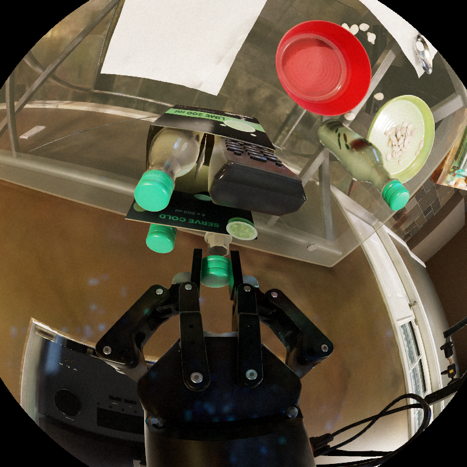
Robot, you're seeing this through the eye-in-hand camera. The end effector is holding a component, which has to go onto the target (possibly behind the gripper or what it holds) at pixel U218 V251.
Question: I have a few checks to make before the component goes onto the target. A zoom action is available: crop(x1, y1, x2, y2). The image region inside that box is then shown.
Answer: crop(160, 220, 260, 320)
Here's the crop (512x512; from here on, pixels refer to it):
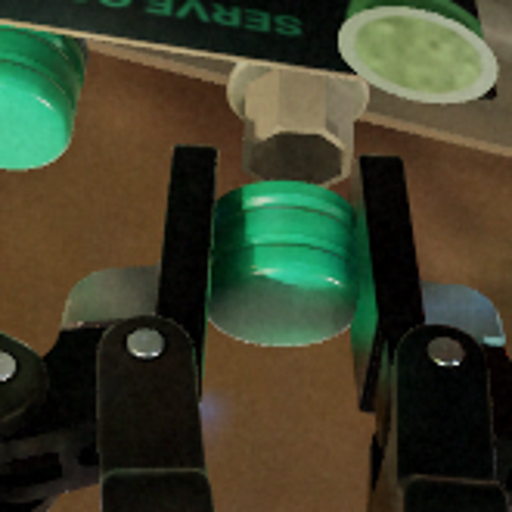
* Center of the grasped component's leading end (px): [281, 224]
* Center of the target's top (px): [296, 161]
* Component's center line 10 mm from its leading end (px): [281, 277]
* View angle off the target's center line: 54°
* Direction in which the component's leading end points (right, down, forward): [-0.06, -0.73, 0.68]
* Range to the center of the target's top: 16.8 cm
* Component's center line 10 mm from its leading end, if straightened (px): [280, 278]
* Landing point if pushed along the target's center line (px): [283, 157]
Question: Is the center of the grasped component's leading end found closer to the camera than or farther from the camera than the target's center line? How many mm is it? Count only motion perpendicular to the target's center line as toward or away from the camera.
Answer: 1.0 mm closer
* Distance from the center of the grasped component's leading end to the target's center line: 2.6 mm
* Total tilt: 2°
